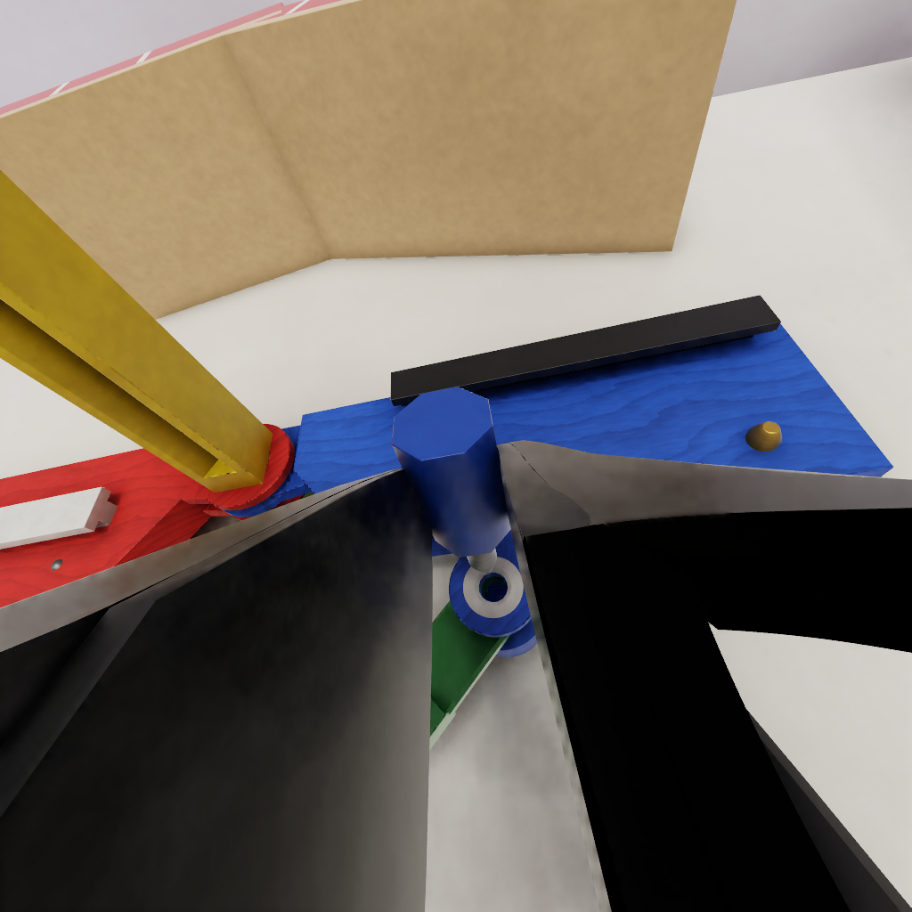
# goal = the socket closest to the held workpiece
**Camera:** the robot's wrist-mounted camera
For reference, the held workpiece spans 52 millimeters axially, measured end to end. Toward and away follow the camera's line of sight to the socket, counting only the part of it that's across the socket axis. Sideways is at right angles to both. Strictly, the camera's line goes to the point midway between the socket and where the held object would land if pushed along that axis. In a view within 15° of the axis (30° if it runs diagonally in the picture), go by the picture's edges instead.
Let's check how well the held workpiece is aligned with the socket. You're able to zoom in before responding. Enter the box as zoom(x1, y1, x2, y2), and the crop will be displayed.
zoom(410, 480, 560, 630)
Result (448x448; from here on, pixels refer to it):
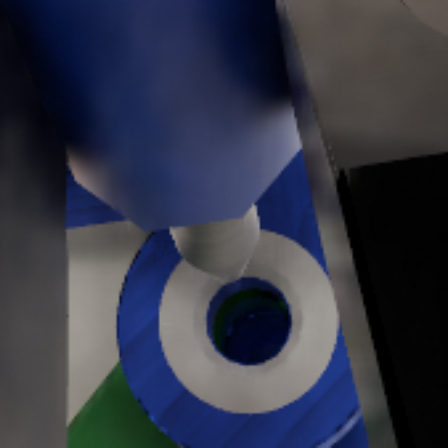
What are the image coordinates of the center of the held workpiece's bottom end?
(228, 270)
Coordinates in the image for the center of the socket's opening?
(247, 317)
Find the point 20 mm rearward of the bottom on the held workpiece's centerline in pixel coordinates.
(190, 145)
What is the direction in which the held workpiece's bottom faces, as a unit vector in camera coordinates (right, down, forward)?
[0.19, 0.66, 0.72]
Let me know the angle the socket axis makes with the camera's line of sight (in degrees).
16 degrees
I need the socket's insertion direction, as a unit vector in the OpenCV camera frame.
[0.20, 0.52, 0.83]
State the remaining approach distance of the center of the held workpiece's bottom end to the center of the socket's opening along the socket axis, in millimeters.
6.8 mm
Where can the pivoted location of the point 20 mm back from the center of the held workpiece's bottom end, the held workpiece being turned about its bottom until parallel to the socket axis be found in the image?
(189, 190)
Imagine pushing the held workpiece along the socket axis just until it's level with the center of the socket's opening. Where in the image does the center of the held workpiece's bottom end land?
(239, 292)
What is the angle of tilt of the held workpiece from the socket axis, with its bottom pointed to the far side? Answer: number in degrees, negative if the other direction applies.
-9
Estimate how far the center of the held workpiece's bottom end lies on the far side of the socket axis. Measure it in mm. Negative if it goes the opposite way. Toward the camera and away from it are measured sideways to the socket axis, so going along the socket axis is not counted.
2.3
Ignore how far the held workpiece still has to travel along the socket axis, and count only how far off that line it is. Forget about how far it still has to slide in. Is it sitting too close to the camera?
No
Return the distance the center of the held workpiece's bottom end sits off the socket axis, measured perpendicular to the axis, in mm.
2.3 mm
